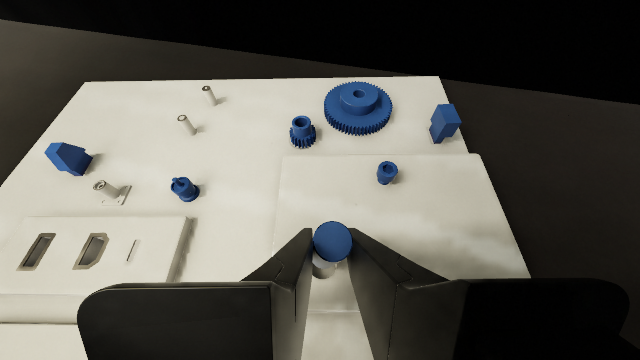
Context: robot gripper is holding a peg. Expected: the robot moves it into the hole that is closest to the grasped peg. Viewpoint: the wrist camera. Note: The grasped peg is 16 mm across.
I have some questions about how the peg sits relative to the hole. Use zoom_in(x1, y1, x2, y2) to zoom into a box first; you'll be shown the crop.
zoom_in(260, 190, 380, 310)
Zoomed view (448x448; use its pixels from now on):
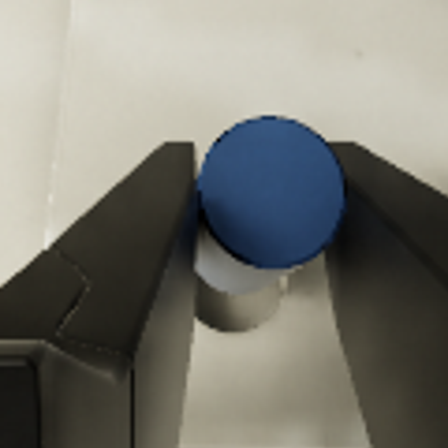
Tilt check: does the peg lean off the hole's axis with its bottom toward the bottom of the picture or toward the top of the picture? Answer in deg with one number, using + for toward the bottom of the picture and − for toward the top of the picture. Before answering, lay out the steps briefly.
Bottom at x=239, y=240
30 mm back along its center line: x=256, y=214
If it were straight, that would be at x=236, y=184
The difference has a component of 28.8 px toward the bottom of the picture
At about 7.88 px/mm, that's 28.8 / 7.88 = 3.7 mm
Its rear end leans asin(3.7 / 30) = 7° that way, so its bottom points toward the top of the picture
Final answer: -7
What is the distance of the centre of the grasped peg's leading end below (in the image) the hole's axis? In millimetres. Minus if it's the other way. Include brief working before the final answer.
Bottom at x=239, y=240, hole at x=233, y=276
Gap along the axis ≈ 5.0 mm
Pushed straight in, it lands at x=239, y=247
Its miss has a component of 28.1 px toward the top of the picture
Scale that way ≈ 6.43 px/mm
Offset = 28.1 / 6.43 = 4.4 mm
Final answer: -4.4
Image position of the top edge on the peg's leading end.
x=239, y=188
